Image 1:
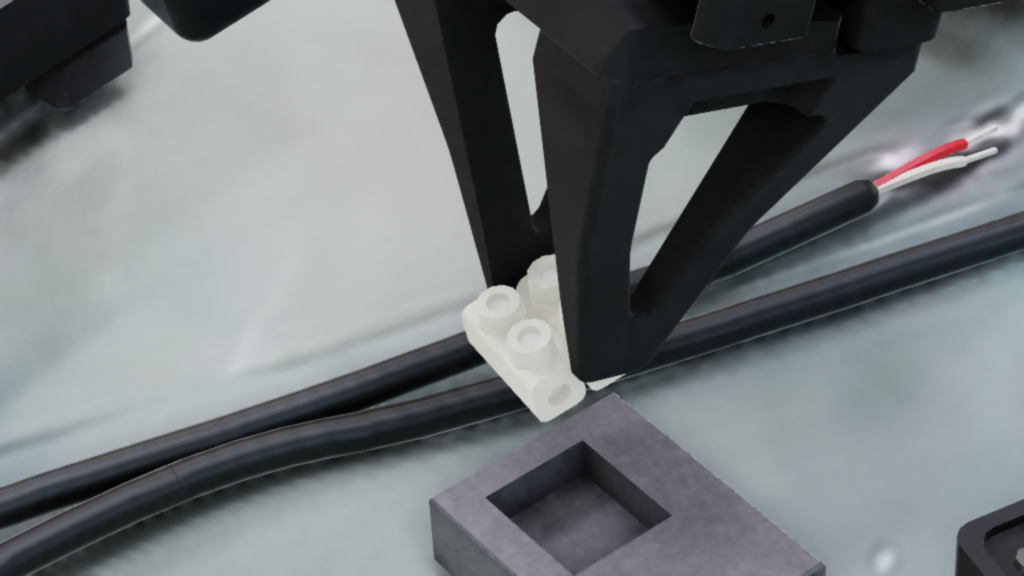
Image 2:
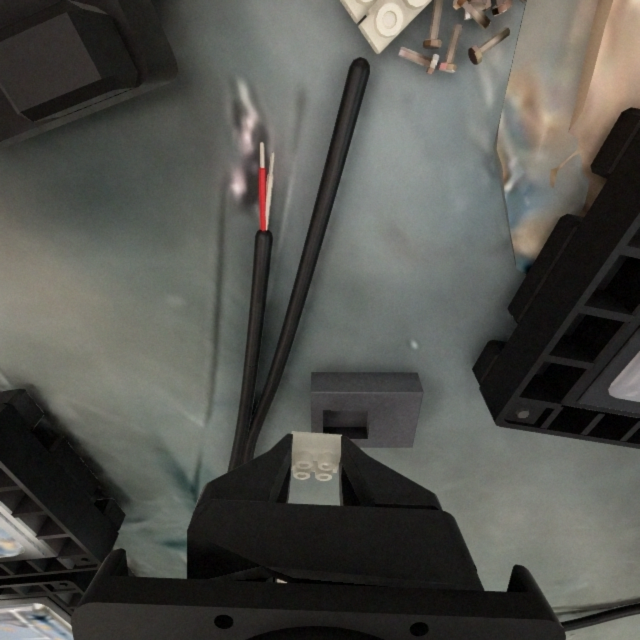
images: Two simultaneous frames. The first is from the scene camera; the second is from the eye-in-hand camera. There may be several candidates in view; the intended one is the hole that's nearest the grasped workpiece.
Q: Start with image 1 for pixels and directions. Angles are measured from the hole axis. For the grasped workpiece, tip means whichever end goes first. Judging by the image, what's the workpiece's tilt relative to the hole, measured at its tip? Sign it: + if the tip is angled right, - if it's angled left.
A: 8°
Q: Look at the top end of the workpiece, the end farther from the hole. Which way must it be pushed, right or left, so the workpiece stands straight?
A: Right
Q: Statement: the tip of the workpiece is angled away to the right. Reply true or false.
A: true
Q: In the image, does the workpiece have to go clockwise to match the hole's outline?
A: No.
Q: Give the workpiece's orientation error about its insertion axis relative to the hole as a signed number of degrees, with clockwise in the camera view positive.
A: 7°
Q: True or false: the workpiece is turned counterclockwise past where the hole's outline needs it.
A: False
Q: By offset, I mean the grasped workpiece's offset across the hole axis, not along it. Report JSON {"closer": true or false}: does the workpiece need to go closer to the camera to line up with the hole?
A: {"closer": true}
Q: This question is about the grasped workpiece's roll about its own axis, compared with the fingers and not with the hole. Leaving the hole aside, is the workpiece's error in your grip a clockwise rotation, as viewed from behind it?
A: Yes
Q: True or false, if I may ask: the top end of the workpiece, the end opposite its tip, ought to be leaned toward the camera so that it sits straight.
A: False
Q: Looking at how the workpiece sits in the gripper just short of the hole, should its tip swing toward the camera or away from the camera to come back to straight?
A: Its tip should swing 6° toward the camera.
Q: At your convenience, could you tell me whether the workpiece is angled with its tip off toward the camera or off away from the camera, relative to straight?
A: Away
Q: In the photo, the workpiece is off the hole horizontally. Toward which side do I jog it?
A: The right side
